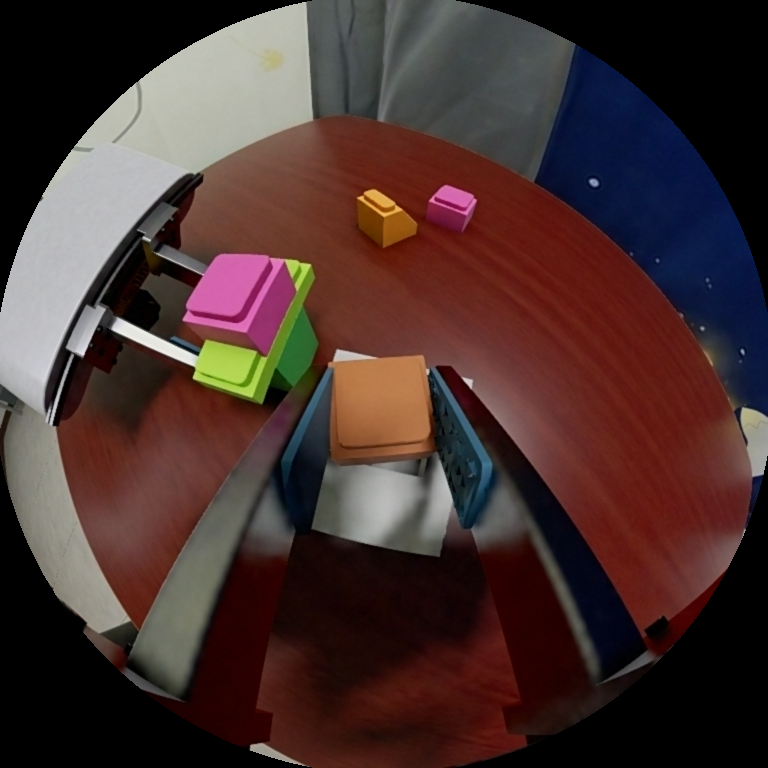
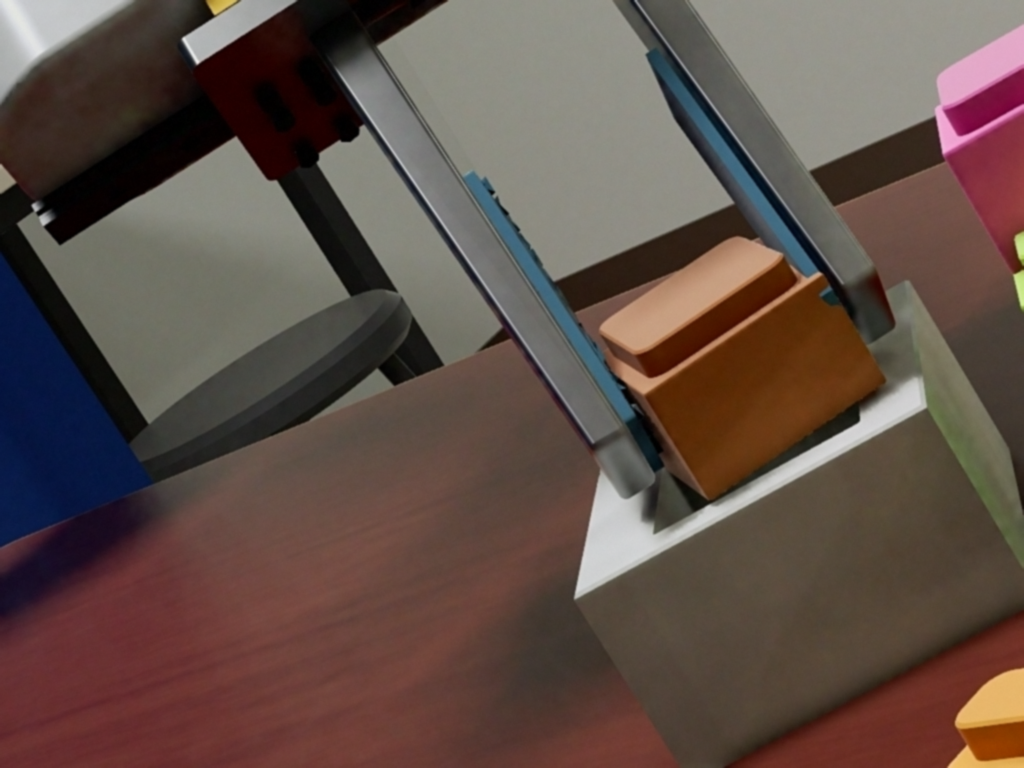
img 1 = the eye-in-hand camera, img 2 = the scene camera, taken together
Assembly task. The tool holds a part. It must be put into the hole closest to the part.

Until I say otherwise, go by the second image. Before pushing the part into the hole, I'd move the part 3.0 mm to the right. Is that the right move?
No. That move goes the wrong way. Tilt the part's top 4 degrees further from the camera, pivoting on its leading end. Twist it 19 degrees clockwise, as seen from its top. Move the part 3.0 mm to the left. Then guide it straight in.
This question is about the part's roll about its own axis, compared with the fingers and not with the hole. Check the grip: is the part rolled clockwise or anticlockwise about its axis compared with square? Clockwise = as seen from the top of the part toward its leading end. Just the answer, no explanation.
anticlockwise
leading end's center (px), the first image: (379, 420)
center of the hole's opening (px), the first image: (387, 422)
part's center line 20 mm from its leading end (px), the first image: (380, 403)
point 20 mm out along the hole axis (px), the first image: (389, 409)
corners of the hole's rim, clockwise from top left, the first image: (354, 370), (439, 390), (423, 477), (331, 456)
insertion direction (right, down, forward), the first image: [-0.02, 0.33, 0.94]
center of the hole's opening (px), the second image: (757, 443)
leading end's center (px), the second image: (767, 422)
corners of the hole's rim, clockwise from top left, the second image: (662, 462), (856, 356), (860, 422), (652, 535)
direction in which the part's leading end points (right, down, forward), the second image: [0.52, 0.82, 0.26]
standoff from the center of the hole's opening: 2.1 mm
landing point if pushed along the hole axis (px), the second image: (774, 433)
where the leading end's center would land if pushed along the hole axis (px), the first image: (379, 421)
